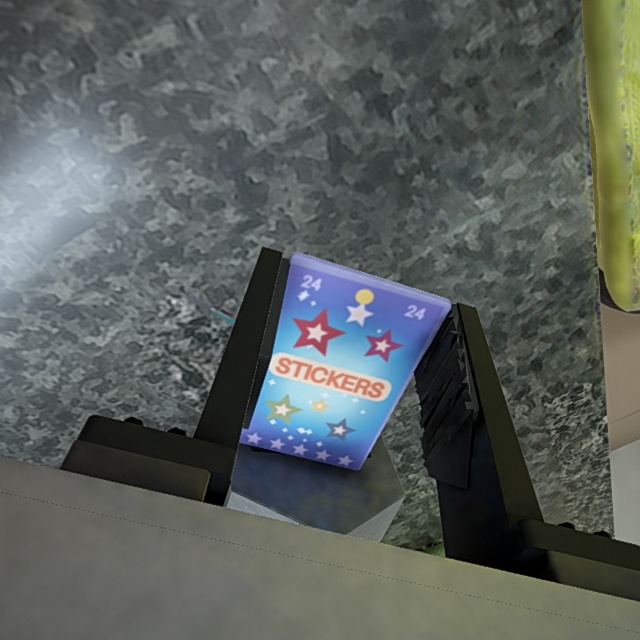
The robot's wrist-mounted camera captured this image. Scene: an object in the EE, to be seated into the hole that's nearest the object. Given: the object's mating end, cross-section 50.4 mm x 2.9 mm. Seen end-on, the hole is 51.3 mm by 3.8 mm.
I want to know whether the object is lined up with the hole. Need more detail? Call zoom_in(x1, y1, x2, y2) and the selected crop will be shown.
zoom_in(110, 110, 480, 480)
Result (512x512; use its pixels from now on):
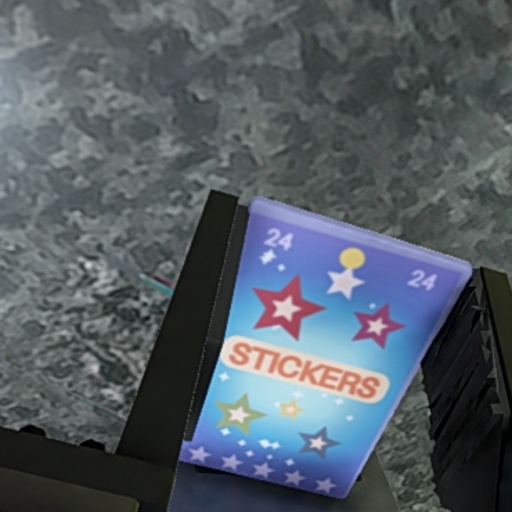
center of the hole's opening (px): (281, 472)
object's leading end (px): (261, 477)
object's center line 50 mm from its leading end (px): (314, 349)
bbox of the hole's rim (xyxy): [194, 464, 361, 481]
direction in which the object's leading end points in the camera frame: [-0.28, 0.77, 0.58]
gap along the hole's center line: 0.0016 m
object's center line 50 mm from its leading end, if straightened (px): (316, 337)
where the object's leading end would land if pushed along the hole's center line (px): (259, 482)
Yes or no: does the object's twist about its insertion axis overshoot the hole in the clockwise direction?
Yes
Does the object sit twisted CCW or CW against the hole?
It sits twisted 15° CW.
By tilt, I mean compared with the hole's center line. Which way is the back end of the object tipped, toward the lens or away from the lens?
Toward the lens
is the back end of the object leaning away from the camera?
no
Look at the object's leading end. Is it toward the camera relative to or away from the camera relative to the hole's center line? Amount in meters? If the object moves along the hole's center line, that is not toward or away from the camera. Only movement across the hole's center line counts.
toward, 0.0069 m
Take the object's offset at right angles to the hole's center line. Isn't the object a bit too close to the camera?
Yes
